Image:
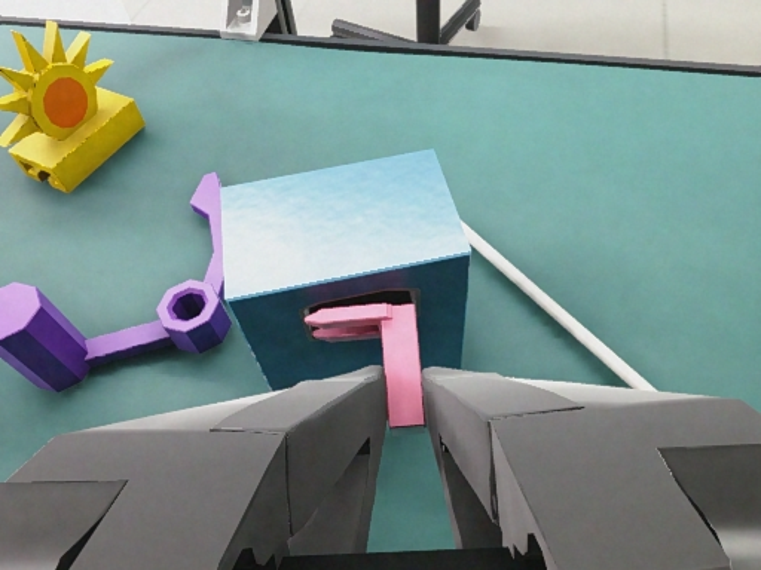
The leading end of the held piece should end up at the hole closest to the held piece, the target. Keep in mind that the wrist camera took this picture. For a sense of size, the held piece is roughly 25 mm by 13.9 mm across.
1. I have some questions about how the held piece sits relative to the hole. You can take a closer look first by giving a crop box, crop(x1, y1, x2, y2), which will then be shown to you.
crop(280, 220, 510, 450)
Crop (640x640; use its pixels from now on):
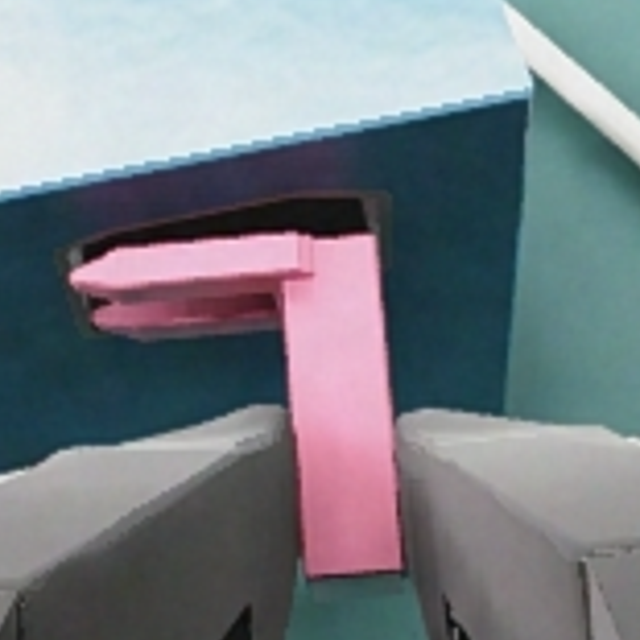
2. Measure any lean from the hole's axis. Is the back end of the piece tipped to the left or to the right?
left
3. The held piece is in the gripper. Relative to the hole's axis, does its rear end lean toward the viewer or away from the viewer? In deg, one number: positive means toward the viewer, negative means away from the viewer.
-12
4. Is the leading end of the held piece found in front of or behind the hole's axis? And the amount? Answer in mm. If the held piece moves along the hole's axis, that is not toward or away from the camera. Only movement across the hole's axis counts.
5.3 mm in front
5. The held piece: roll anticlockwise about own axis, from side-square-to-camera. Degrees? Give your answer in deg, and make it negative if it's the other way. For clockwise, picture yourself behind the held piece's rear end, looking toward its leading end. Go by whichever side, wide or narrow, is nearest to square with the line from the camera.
5
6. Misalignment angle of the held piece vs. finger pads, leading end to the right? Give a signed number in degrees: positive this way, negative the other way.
-2
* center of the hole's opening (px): (229, 263)
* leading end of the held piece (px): (229, 269)
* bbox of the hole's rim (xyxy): [71, 197, 379, 330]
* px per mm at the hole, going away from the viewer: 6.2
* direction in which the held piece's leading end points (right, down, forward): [-0.06, -0.91, 0.41]
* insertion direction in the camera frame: [-0.19, -0.79, 0.59]
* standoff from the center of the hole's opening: 4.1 mm
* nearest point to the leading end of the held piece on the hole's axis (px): (238, 302)
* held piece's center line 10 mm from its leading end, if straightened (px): (250, 370)
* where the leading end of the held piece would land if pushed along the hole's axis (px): (221, 230)
